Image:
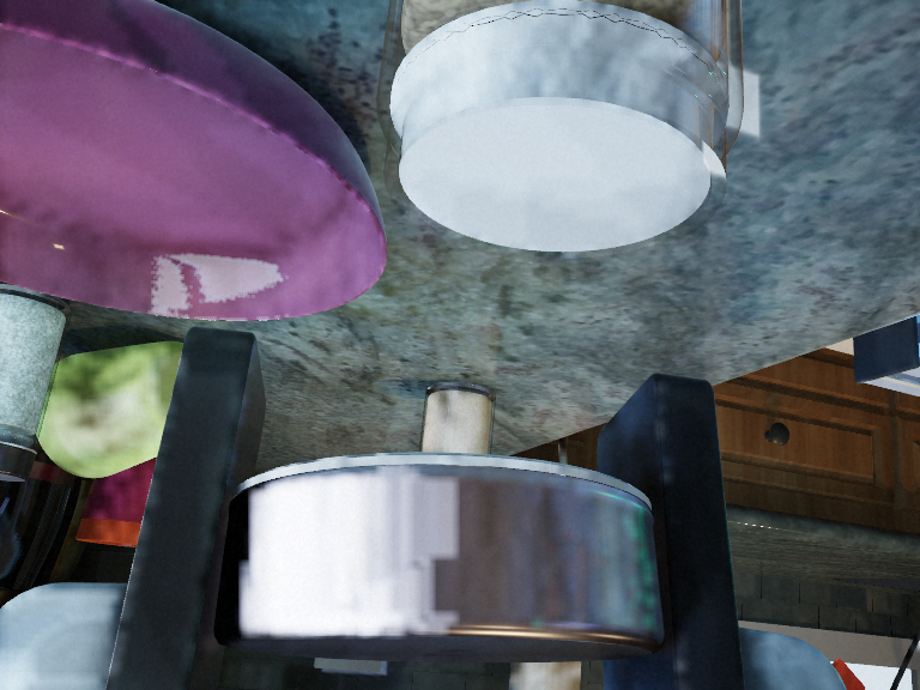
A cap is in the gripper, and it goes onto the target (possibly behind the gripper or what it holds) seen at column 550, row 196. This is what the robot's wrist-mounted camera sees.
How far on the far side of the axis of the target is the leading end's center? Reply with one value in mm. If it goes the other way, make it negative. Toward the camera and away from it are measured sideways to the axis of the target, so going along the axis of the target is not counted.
+1.9
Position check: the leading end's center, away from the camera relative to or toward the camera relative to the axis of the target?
Away
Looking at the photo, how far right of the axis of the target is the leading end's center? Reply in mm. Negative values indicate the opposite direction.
-9.2
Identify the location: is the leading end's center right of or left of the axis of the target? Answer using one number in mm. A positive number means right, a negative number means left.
-9.2
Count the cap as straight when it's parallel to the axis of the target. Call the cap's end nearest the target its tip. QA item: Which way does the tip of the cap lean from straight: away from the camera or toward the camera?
The tip leans 6° away from the camera.
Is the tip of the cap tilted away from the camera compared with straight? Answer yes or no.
yes
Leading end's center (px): (441, 509)
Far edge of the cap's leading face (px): (447, 546)
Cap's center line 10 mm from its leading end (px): (439, 605)
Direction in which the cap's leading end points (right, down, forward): [0.01, -0.92, 0.40]
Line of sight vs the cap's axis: 78°
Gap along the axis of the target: 37.7 mm
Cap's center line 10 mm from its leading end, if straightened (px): (431, 605)
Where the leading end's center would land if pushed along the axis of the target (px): (473, 198)
